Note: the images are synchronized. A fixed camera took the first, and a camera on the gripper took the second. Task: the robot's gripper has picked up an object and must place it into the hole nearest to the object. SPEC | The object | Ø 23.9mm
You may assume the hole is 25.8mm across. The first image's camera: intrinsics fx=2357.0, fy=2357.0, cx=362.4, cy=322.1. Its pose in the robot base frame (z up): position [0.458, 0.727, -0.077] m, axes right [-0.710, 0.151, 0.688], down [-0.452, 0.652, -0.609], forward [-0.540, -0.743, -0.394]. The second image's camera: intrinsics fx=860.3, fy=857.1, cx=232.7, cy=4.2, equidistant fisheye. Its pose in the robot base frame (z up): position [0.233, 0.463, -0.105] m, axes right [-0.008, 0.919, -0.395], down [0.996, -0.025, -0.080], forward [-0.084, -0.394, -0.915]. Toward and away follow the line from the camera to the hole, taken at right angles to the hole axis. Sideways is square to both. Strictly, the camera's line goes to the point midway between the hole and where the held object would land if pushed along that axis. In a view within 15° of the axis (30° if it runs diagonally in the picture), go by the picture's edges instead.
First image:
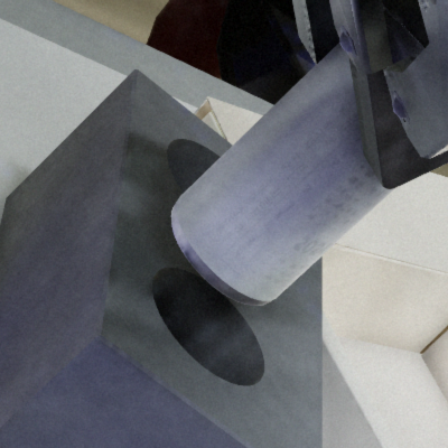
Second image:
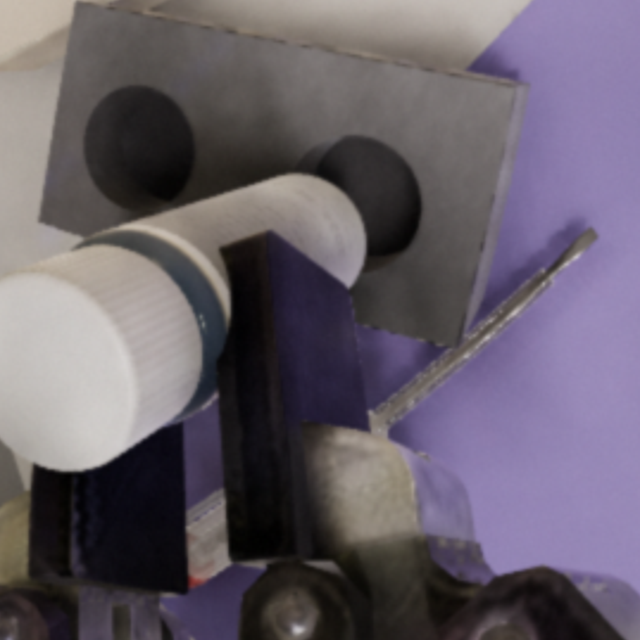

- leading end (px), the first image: (218, 256)
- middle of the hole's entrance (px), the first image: (209, 326)
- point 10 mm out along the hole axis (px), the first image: (247, 290)
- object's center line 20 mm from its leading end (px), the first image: (296, 182)
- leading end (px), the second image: (303, 239)
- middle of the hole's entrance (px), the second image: (352, 204)
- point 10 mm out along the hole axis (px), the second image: (336, 213)
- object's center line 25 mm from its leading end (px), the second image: (250, 268)
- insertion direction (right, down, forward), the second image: [0.39, 0.08, 0.92]
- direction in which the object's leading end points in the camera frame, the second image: [0.39, 0.07, 0.92]
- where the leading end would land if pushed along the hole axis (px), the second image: (319, 230)
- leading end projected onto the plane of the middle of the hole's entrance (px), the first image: (183, 289)
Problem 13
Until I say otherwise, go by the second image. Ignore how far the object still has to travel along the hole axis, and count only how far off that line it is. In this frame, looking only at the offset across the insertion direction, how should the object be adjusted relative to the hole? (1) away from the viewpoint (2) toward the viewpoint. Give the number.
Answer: 2
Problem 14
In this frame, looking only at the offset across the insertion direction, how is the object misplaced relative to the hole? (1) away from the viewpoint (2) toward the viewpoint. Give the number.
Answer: 1
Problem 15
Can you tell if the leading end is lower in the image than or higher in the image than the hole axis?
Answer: lower
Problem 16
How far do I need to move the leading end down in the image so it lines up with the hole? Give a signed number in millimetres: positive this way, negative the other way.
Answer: -1.3
